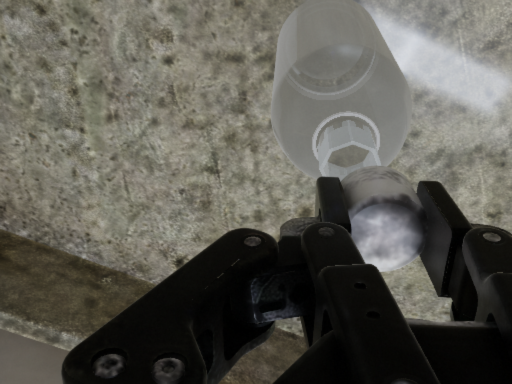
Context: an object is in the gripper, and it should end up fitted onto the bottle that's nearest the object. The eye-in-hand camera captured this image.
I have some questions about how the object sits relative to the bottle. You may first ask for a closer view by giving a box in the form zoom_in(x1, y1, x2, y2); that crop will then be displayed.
zoom_in(280, 100, 440, 260)
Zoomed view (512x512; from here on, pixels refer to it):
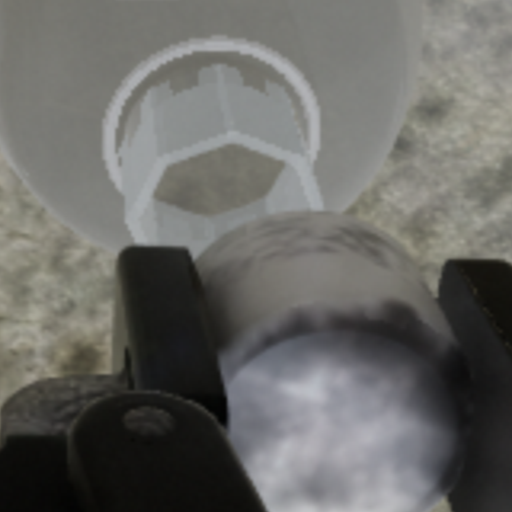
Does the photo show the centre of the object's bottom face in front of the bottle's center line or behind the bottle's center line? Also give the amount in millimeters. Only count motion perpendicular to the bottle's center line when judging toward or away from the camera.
Behind, 5.1 mm
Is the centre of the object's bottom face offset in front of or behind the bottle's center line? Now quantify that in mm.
Behind, 5.1 mm
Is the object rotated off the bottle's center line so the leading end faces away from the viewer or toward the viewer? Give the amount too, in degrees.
Away, 5 deg
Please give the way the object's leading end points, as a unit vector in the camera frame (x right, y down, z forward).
[0.06, -0.43, 0.90]
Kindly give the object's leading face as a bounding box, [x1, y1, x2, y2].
[165, 209, 432, 445]
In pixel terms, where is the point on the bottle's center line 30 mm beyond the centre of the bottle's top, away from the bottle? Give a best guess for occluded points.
(253, 365)
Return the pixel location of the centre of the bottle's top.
(226, 221)
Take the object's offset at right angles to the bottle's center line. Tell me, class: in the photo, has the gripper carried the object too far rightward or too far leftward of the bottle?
It has carried it too far rightward.
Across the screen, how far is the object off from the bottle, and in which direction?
5.2 mm to the right
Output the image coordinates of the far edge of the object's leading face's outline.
(321, 442)
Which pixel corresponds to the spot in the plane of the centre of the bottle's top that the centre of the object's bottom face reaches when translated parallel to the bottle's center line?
(278, 249)
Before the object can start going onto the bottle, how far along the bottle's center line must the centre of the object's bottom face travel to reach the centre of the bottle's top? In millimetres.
17.9 mm
